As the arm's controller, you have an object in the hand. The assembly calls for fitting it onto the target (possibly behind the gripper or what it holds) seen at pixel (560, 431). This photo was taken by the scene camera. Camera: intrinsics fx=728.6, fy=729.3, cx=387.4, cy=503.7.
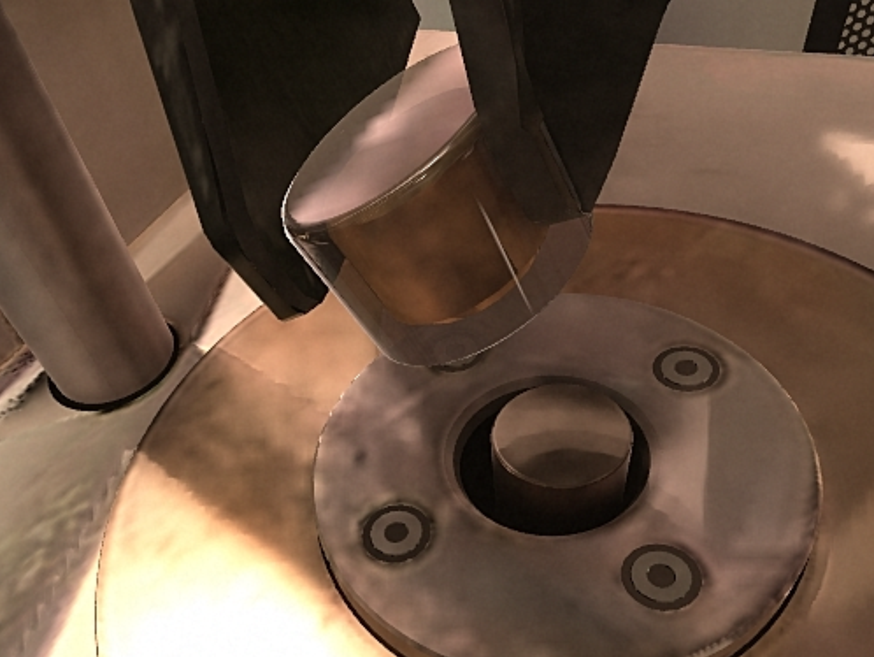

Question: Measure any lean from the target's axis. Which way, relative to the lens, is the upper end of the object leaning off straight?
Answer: Away from the lens
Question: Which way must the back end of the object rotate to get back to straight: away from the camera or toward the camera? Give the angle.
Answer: Toward the camera, 2°
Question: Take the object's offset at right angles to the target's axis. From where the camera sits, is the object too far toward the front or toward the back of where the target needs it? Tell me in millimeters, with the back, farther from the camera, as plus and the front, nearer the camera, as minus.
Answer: -3.4 mm
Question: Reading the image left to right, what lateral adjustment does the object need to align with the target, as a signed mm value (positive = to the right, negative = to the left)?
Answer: +9.2 mm
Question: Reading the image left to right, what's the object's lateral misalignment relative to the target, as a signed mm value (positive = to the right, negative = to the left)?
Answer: -9.2 mm
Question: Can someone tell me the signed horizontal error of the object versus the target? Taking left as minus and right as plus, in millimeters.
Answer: -9.2 mm
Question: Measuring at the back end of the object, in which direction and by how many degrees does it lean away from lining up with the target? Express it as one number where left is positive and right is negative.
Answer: +25°
